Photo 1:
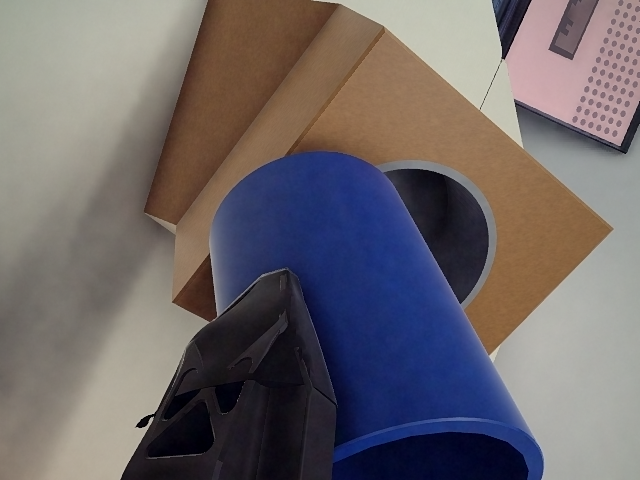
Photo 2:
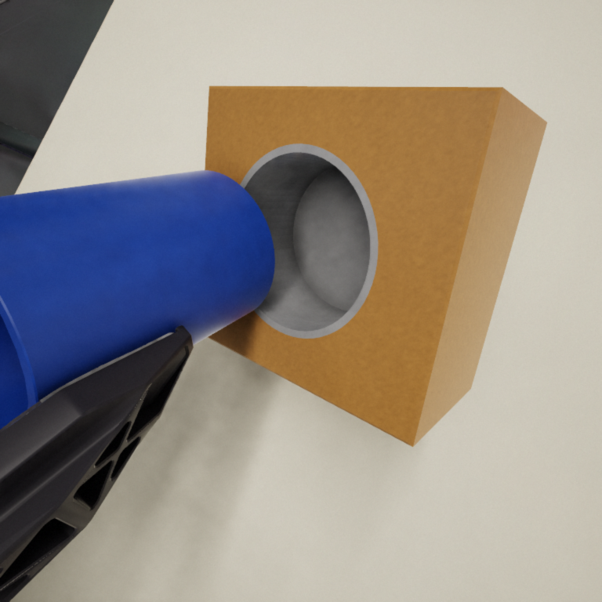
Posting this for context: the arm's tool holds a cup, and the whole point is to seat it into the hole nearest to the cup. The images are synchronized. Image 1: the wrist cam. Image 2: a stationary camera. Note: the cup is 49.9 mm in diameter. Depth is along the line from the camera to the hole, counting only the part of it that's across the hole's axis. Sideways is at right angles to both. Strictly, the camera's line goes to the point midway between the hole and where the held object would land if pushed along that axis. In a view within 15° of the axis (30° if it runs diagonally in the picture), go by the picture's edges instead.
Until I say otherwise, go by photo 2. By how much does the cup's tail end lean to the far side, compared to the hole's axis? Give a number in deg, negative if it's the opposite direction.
-6.0
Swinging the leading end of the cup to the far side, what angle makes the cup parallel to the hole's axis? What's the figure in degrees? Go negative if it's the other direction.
-6.0
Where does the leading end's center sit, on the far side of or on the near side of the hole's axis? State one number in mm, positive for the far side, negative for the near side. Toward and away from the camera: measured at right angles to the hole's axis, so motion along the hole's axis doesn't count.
29.2
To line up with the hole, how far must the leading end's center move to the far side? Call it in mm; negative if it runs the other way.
-29.2
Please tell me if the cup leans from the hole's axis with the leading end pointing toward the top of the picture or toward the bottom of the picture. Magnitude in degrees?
9.7° up
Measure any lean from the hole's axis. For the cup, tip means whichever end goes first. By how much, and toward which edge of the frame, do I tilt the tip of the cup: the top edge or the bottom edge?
9.7° toward the bottom edge
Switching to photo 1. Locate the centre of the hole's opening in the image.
(398, 259)
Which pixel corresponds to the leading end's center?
(308, 237)
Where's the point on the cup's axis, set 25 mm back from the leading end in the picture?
(330, 305)
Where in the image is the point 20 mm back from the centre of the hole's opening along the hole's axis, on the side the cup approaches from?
(421, 297)
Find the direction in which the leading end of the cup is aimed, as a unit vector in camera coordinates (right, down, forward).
[-0.21, -0.61, 0.76]
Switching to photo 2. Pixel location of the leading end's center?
(214, 247)
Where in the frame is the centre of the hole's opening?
(293, 245)
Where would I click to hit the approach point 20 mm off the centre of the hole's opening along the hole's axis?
(245, 250)
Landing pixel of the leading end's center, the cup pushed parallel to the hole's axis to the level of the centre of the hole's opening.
(229, 246)
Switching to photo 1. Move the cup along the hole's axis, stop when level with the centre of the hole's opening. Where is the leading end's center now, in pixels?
(304, 226)
